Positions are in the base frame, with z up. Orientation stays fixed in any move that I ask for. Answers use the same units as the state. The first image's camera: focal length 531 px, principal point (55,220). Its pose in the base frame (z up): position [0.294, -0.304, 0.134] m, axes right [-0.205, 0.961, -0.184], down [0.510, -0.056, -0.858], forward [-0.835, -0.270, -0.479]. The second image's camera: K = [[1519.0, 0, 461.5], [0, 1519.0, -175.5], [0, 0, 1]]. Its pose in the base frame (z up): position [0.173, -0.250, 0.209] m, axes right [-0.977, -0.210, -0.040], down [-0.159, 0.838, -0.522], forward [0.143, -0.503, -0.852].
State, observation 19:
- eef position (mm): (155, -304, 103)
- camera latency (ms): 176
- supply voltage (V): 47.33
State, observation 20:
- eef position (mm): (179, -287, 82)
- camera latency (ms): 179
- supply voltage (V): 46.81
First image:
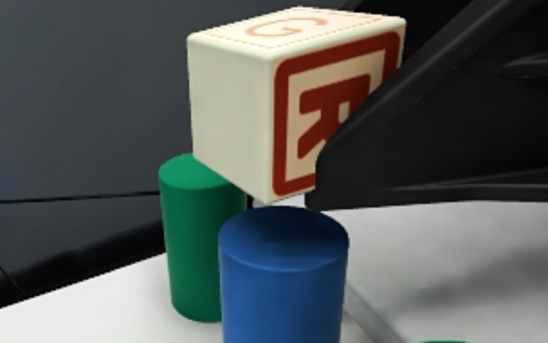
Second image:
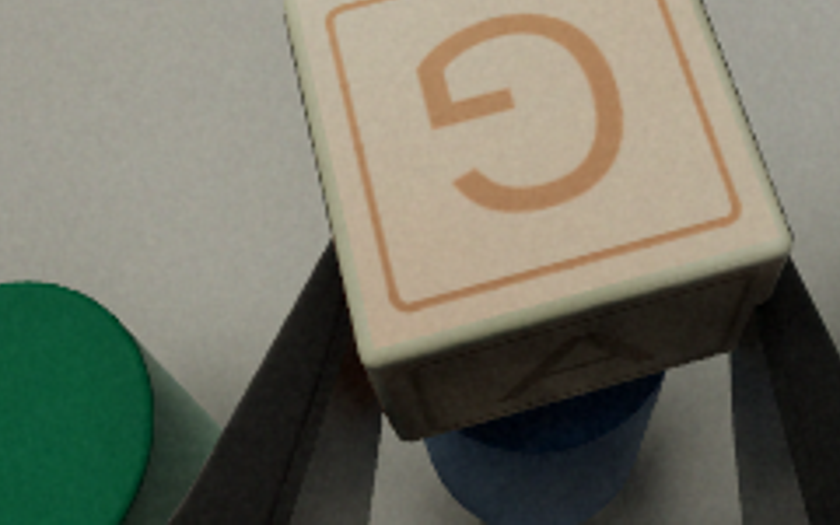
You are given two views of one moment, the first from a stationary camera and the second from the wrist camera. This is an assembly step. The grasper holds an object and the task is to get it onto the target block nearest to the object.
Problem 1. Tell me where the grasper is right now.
(179, -287, 82)

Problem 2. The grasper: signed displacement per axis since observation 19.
(24, 17, -21)
